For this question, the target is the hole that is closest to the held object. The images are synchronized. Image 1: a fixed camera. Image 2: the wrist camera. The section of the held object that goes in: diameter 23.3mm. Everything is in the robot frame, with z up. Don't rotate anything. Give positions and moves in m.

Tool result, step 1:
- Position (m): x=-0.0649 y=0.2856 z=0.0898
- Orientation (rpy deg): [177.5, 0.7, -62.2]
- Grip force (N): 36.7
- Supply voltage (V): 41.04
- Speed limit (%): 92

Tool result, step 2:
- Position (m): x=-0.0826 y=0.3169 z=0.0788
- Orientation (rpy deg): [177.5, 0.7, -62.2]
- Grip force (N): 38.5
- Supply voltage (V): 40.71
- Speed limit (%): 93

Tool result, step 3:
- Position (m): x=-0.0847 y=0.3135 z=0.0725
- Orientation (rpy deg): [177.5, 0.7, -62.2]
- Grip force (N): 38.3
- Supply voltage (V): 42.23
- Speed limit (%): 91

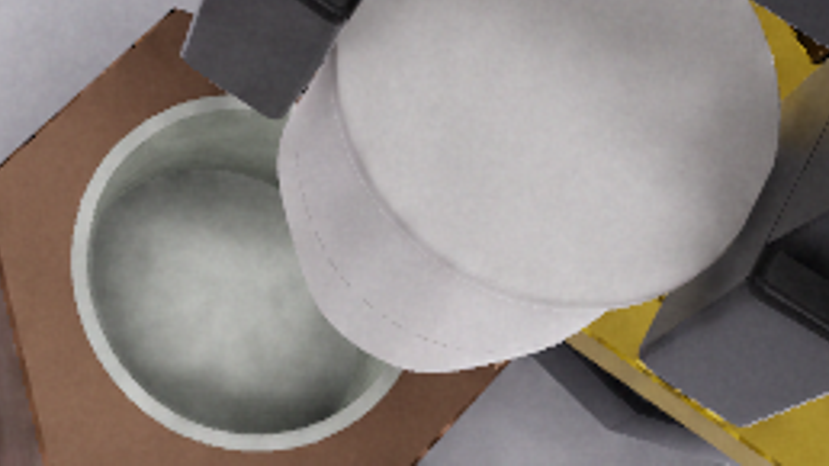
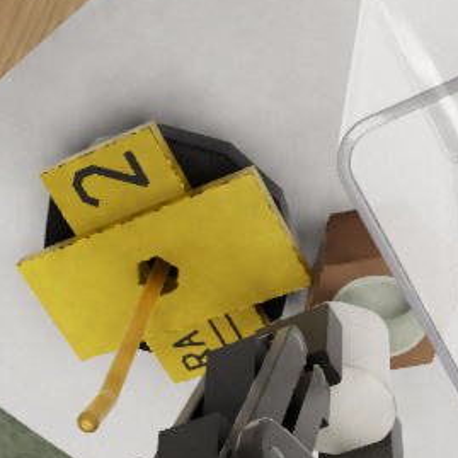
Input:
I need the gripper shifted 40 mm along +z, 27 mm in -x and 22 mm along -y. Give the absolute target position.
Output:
x=-0.1117 y=0.2915 z=0.1125
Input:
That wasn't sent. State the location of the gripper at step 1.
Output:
x=-0.0649 y=0.2856 z=0.0898
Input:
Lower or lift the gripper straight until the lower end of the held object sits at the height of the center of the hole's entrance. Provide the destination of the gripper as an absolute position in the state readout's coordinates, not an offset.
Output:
x=-0.0847 y=0.3135 z=0.0561
